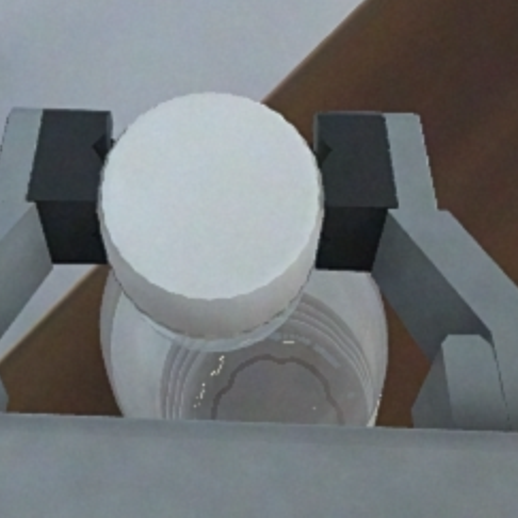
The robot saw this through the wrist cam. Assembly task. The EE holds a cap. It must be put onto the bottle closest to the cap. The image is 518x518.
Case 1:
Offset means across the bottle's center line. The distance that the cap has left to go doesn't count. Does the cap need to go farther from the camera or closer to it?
Farther from the camera, by 5 mm.
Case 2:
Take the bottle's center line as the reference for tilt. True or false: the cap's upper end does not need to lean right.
true
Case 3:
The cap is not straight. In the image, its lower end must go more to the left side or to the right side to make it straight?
right
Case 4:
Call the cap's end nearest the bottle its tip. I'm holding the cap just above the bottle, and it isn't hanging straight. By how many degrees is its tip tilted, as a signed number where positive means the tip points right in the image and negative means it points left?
-5.6°
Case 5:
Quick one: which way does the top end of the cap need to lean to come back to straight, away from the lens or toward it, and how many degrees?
Away from the lens, 2.4°
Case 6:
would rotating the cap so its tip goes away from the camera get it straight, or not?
no
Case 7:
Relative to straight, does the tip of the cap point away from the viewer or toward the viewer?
away
